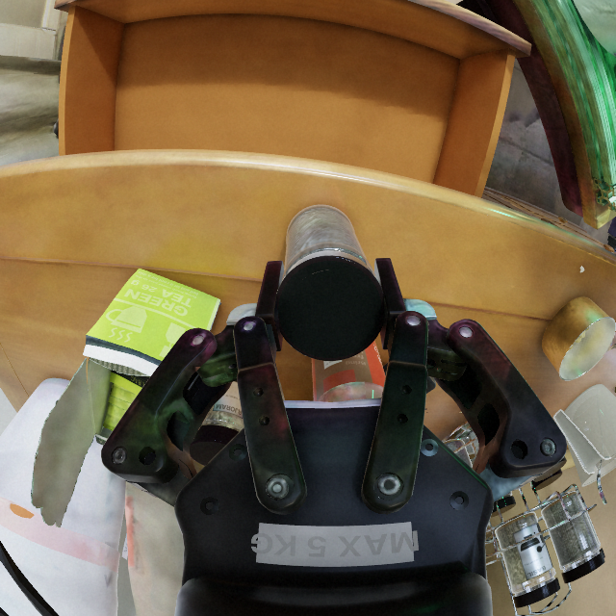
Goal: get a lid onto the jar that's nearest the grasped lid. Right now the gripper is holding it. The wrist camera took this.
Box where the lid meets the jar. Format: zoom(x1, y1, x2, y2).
zoom(250, 200, 440, 390)
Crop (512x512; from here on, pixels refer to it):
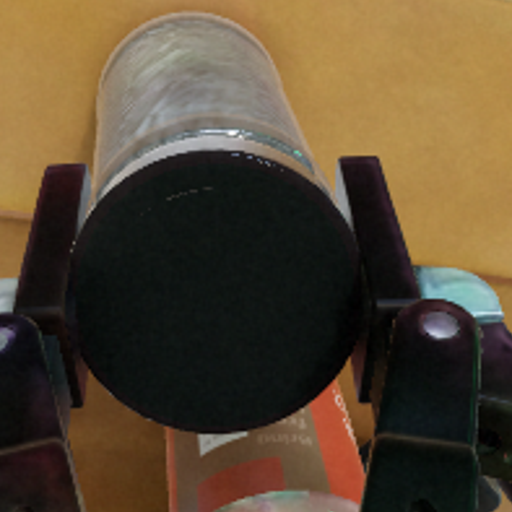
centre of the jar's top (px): [215, 253]
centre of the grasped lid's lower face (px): [215, 275]
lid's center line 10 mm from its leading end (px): [215, 295]
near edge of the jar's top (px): [195, 133]
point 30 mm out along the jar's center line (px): [233, 368]
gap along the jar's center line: 6.5 mm
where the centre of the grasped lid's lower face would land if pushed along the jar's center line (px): [212, 253]
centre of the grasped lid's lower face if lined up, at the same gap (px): [218, 274]
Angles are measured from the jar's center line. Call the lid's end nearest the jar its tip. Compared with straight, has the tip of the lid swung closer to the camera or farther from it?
farther
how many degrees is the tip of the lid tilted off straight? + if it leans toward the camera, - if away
-16°
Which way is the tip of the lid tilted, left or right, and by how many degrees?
Right, 3 degrees
